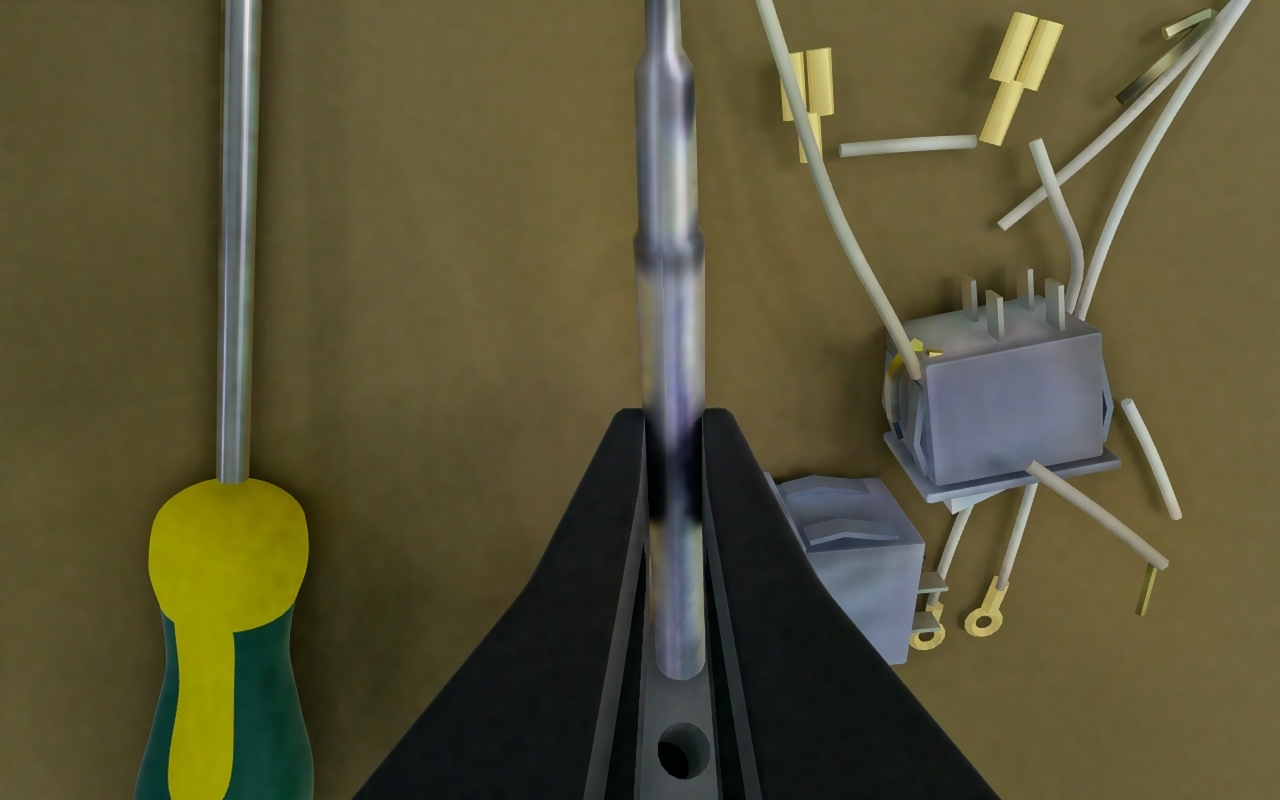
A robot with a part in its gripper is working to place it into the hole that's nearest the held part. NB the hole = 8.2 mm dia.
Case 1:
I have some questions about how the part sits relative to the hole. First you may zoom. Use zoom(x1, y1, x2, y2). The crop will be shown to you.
zoom(530, 480, 850, 800)
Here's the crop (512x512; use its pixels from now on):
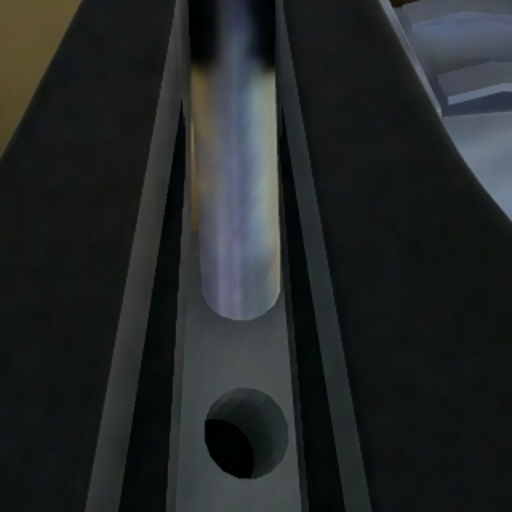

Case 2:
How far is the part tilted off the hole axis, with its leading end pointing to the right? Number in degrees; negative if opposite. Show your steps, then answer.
Leading end at (240, 292)
30 mm back along its center line: (234, 60)
If it were straight, that would be at (309, 194)
The difference has a component of 63.5 px to the left
At about 12.98 px/mm, that's 63.5 / 12.98 = 4.9 mm
Its rear end leans asin(4.9 / 30) = 9° that way, so its leading end points to the right
Answer: +9

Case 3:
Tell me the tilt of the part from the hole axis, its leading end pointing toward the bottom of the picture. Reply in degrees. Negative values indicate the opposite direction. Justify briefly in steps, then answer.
Leading end at (240, 292)
30 mm back along its center line: (234, 60)
If it were straight, that would be at (309, 194)
The difference has a component of 143.9 px toward the top of the picture
At about 12.61 px/mm, that's 143.9 / 12.61 = 11.4 mm
Its rear end leans asin(11.4 / 30) = 22° that way, so its leading end points toward the bottom of the picture
Answer: +22

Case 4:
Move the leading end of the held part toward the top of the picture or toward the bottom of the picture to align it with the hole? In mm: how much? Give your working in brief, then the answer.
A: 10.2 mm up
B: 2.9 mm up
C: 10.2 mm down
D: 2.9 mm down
Leading end at (240, 292), hole at (246, 432)
Gap along the axis ≈ 12.2 mm
Pushed straight in, it lands at (220, 322)
Its miss has a component of 110.0 px toward the top of the picture
Scale that way ≈ 10.74 px/mm
Offset = 110.0 / 10.74 = 10.2 mm
Answer: C

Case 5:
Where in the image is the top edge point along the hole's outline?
(245, 387)

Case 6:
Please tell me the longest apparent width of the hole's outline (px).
93

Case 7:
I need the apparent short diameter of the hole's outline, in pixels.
84

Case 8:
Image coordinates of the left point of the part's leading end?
(201, 295)

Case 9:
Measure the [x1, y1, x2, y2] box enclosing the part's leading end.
[202, 260, 280, 326]

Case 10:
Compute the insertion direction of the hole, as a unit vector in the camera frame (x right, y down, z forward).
[-0.13, 0.50, 0.86]

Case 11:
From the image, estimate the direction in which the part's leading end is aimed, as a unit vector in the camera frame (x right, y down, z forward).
[0.05, 0.79, 0.61]

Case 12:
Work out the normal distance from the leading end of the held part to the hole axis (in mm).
10.5
